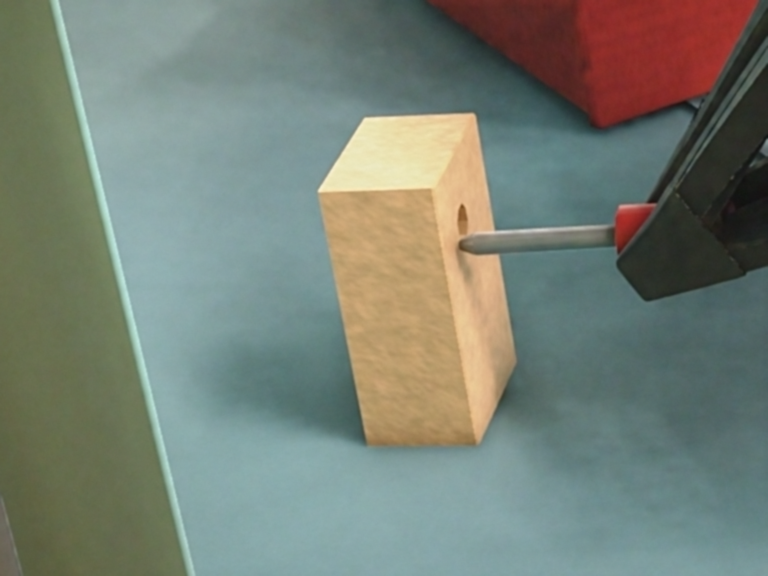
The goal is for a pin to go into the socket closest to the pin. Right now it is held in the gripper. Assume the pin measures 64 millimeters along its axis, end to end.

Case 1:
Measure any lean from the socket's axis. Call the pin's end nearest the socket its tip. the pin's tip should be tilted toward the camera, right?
no
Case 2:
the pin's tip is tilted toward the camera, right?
yes
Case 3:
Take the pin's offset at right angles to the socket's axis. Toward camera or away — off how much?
7 mm toward the camera.
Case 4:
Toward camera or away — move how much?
7 mm away from the camera.
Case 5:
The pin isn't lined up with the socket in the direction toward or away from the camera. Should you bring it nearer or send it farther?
Farther
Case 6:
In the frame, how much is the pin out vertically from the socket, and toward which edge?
5 mm, toward the bottom edge
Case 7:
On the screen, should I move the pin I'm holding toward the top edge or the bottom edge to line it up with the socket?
top
